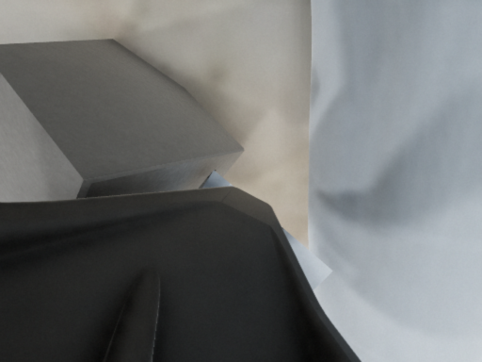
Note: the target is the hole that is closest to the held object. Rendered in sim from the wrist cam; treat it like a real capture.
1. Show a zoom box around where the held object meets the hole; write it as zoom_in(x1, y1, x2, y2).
zoom_in(130, 130, 230, 230)
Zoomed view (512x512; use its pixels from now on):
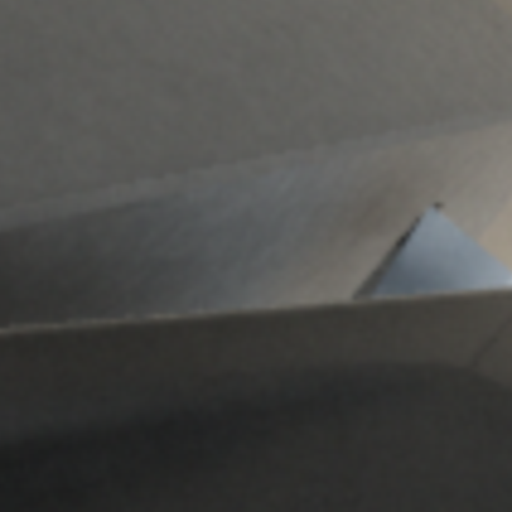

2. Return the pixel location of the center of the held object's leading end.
[335, 332]

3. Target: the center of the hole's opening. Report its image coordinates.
[343, 319]

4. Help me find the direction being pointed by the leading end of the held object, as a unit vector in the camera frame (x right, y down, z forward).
[-0.73, -0.67, 0.08]

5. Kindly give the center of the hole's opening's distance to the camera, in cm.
7.0 cm

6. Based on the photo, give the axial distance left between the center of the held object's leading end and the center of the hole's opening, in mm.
2.5 mm

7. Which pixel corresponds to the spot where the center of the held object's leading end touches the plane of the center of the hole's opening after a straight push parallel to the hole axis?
[303, 296]

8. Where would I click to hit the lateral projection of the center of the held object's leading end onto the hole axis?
[371, 351]

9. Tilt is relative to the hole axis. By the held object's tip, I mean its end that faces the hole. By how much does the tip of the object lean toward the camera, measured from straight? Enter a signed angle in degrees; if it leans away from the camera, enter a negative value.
5°

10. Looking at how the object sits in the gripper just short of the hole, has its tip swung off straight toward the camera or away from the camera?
Its tip has swung 5° toward the camera.

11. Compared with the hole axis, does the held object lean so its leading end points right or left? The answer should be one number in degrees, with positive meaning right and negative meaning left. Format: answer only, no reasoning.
-5

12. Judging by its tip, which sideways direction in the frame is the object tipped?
Left

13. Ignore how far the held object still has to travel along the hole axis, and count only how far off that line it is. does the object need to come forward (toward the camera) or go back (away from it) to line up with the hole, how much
back, 8.3 mm

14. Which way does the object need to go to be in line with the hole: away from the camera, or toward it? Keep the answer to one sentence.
It needs to go away from the camera.

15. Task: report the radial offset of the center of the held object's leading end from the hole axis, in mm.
8.4 mm
